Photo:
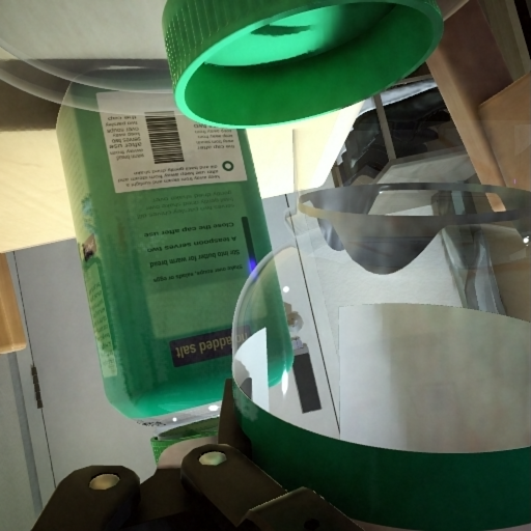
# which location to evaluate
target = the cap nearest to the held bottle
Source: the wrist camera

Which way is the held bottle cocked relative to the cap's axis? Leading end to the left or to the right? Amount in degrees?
right, 14°
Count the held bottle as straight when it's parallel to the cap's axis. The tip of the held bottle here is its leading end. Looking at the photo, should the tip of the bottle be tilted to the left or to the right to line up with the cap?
To the left.
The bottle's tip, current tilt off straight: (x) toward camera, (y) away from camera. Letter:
x
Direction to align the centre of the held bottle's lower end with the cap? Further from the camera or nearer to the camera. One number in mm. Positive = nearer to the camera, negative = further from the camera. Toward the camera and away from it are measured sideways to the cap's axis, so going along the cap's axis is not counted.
-5
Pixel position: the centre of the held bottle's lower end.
(416, 124)
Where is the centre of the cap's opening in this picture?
(307, 72)
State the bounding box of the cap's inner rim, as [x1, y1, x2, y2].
[182, 0, 433, 122]
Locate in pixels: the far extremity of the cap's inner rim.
(324, 110)
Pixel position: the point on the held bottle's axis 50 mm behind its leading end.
(411, 355)
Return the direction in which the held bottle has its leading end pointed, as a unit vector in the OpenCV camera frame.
[-0.04, -0.97, -0.24]
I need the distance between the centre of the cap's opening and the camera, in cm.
14.4 cm
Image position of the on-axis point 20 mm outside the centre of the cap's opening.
(327, 159)
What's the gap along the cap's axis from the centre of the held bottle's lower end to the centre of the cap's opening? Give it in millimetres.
19 mm
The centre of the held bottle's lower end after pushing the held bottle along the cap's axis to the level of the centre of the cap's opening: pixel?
(394, 36)
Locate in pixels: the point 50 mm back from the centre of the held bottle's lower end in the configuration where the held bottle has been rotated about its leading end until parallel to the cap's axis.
(478, 368)
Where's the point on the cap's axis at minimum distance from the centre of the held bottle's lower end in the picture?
(327, 155)
